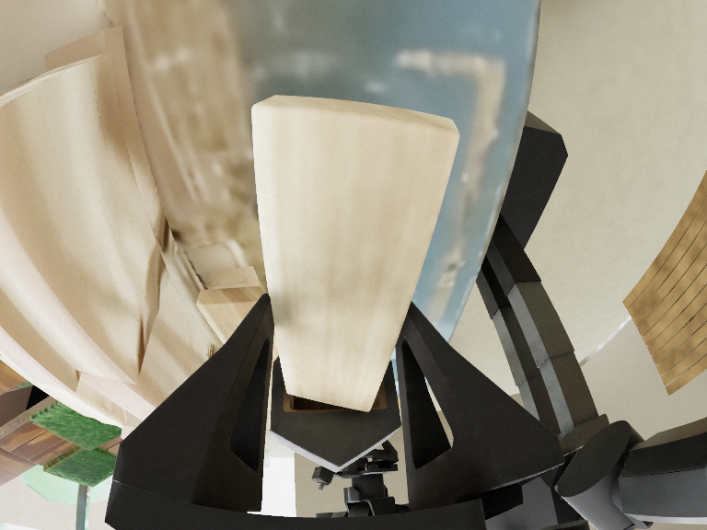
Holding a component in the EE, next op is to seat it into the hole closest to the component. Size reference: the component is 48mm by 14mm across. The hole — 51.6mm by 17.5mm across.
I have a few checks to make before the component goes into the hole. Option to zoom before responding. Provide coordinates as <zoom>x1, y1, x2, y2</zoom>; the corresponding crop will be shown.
<zoom>110, 80, 530, 500</zoom>
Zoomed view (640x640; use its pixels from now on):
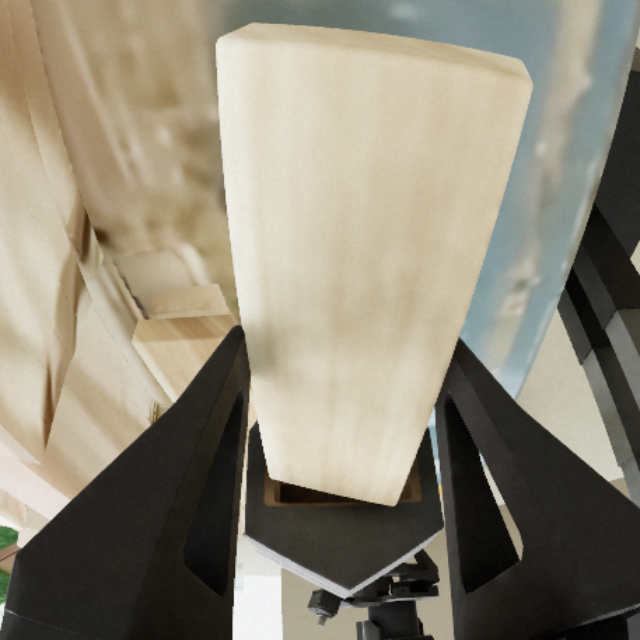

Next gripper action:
Tilt the component's tail end 4° nearer to the camera, pivoting on its leading end. Roll it 16° anticlockwise, as seen from its tail end. Shift the component 0.3 cm to the right. Then guide it straight in.

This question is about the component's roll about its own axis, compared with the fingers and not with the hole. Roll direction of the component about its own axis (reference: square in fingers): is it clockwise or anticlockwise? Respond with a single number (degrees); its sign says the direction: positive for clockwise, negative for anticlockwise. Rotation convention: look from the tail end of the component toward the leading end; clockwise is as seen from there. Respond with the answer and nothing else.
14
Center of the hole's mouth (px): (342, 480)
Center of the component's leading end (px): (335, 478)
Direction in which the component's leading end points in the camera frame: [-0.09, 0.74, 0.66]
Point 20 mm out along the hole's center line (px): (345, 461)
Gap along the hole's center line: 0.2 cm
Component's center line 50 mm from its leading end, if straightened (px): (340, 419)
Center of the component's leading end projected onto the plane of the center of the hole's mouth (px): (335, 479)
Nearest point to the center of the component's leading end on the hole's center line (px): (342, 479)
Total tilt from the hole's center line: 4°
